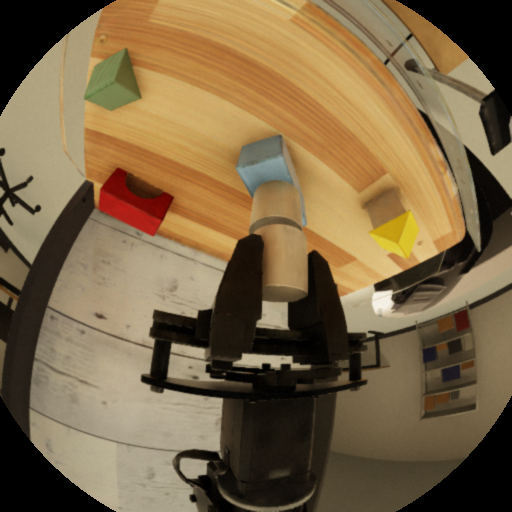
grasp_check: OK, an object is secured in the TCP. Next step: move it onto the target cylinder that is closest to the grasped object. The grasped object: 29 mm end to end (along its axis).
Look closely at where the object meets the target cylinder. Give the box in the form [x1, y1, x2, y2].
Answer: [220, 190, 340, 310]
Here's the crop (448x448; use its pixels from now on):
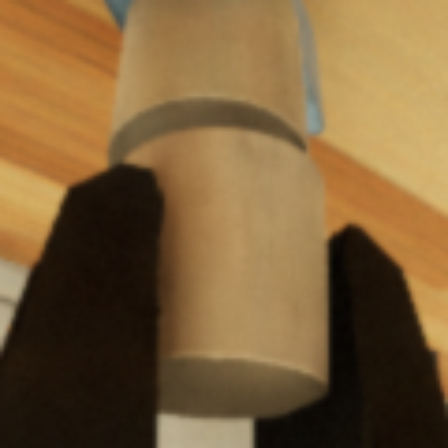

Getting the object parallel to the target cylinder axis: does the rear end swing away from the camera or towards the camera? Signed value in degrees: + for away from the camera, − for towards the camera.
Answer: -6

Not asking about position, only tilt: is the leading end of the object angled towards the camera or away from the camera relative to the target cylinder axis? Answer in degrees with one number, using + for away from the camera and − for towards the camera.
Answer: -6

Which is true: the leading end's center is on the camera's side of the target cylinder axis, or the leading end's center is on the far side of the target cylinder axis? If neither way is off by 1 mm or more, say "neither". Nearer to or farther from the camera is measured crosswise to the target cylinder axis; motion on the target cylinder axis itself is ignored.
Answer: neither

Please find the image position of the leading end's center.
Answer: (220, 185)

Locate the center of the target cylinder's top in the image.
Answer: (208, 167)

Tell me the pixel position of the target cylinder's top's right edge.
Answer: (310, 171)

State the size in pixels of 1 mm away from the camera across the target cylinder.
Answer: 4.4

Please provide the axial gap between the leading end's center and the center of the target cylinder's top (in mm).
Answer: 3.2 mm

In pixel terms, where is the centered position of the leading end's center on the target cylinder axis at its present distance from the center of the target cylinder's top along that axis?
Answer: (207, 186)

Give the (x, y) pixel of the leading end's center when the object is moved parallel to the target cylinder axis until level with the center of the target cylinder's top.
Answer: (221, 166)
